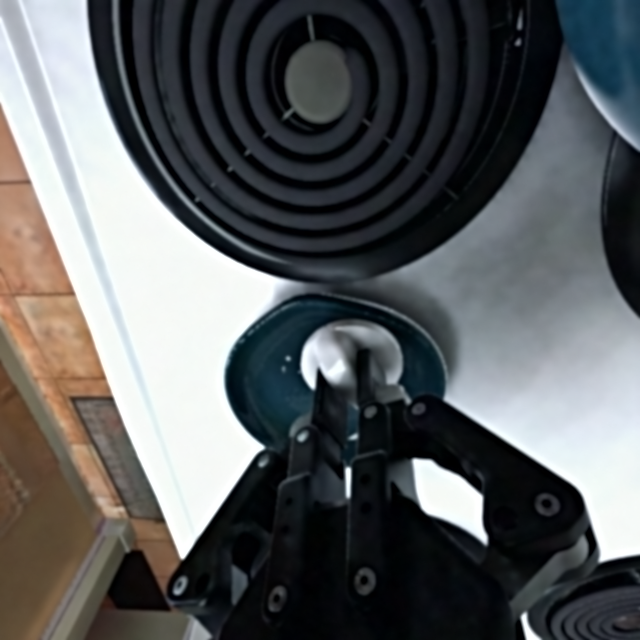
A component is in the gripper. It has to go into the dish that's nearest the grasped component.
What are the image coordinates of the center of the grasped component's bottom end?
(351, 360)
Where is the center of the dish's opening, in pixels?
(333, 396)
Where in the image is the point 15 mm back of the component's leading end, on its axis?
(352, 380)
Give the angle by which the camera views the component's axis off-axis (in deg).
40
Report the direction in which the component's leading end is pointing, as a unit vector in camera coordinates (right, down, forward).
[0.05, -0.56, 0.83]
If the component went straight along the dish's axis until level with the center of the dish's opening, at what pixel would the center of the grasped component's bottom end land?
(351, 348)
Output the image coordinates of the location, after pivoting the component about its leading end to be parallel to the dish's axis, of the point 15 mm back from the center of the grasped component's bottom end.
(351, 378)
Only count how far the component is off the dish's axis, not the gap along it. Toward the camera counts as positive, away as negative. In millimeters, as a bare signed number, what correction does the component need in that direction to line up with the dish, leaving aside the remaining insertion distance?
-33.2
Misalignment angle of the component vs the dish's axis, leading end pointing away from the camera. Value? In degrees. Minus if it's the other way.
-4
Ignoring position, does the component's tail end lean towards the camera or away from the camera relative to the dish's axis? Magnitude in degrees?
4° away
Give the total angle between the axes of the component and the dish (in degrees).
4
